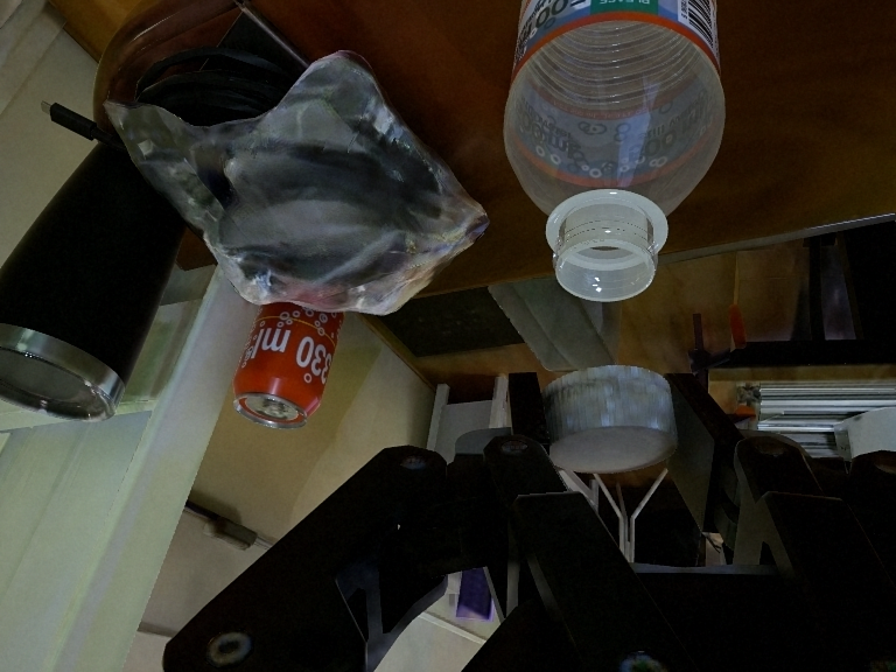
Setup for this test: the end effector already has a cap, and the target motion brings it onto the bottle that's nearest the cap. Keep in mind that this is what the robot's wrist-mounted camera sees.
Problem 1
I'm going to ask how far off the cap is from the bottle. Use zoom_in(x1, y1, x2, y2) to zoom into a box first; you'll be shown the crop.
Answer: zoom_in(450, 200, 750, 500)
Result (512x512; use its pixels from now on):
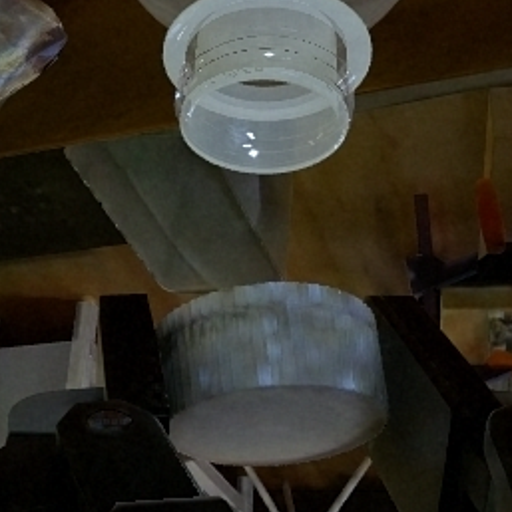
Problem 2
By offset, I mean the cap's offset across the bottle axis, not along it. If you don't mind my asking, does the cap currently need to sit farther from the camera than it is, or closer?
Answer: closer
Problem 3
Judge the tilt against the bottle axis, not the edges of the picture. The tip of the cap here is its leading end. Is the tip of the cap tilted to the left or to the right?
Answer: The tip is tilted to the left.
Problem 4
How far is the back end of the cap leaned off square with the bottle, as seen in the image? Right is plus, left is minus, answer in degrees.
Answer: 9°
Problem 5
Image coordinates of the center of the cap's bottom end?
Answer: [261, 332]
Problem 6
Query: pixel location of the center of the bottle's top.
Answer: [262, 127]
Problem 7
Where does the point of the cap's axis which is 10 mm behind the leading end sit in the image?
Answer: [270, 398]
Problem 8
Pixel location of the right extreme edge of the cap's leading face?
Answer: [374, 323]
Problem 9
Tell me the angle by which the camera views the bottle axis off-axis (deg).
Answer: 53
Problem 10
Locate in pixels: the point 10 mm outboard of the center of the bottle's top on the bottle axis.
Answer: [260, 181]
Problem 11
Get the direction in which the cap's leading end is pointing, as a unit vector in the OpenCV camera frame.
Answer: [0.00, -0.85, 0.52]
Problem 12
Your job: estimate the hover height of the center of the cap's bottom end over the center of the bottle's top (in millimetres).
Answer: 33.0
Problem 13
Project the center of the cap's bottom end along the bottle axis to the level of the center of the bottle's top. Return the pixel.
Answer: [268, 142]
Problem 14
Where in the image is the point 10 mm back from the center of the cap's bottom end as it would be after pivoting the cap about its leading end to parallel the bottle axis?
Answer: [259, 397]
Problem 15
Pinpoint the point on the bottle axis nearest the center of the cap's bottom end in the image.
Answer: [254, 318]
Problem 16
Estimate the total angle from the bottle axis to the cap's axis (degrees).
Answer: 9
